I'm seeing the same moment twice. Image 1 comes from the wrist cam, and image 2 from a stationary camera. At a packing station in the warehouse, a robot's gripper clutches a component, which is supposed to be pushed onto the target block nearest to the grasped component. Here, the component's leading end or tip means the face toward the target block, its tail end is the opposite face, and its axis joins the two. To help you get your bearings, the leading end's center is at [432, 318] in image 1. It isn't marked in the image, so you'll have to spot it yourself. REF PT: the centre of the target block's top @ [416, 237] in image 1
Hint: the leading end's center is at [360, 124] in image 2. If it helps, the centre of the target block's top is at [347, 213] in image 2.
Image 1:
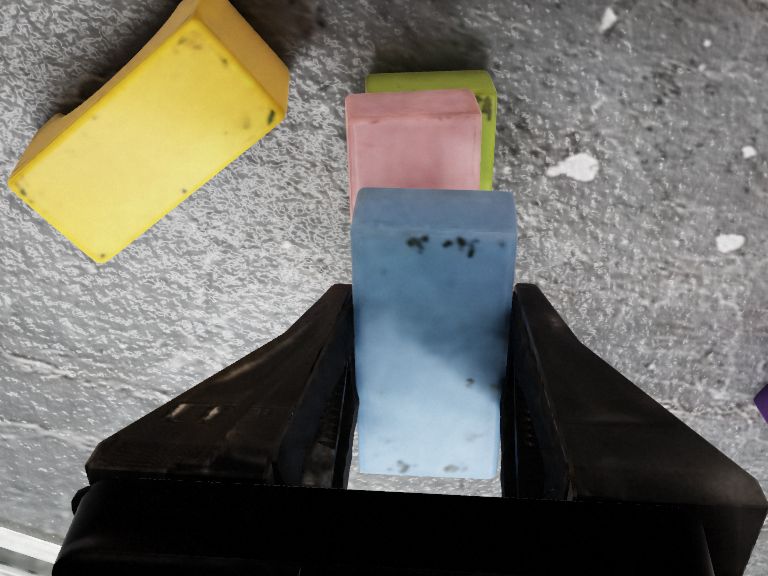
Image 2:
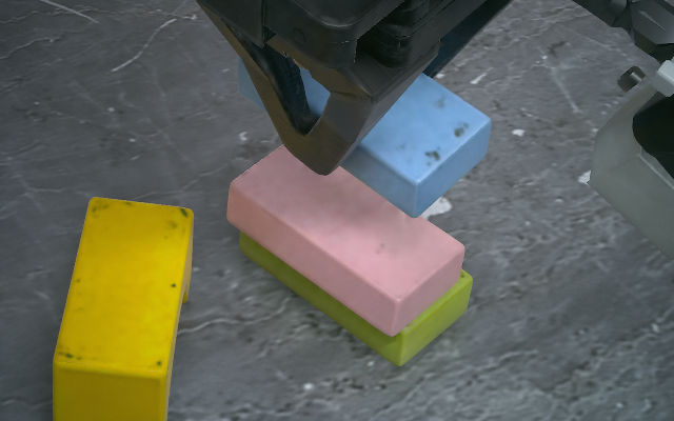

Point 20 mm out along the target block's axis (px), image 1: [425, 285]
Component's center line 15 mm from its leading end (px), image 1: [429, 366]
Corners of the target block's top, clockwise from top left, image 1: [346, 118], [484, 111], [475, 338], [357, 346]
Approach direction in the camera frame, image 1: [-0.07, -0.55, 0.83]
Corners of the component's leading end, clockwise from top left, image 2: [235, 93], [310, 33], [488, 156], [414, 223]
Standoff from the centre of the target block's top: 32.6 mm
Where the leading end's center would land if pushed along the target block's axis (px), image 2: [346, 212]
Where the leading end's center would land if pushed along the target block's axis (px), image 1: [416, 237]
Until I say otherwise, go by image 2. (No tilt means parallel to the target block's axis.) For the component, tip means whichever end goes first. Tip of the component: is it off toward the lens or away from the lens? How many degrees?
Away from the lens, 8°
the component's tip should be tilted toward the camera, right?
yes
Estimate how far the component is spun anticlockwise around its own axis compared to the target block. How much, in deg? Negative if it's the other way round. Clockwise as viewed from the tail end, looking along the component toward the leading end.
-1
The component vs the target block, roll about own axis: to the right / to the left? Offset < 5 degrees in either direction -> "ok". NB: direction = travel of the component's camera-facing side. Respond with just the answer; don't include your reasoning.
ok
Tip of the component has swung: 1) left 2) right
2
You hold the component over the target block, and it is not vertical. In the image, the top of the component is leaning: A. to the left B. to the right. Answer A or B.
A
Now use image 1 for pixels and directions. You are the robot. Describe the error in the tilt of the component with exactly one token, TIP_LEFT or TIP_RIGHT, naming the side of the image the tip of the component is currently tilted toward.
TIP_RIGHT
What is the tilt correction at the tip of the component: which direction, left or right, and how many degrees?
Left, 9°
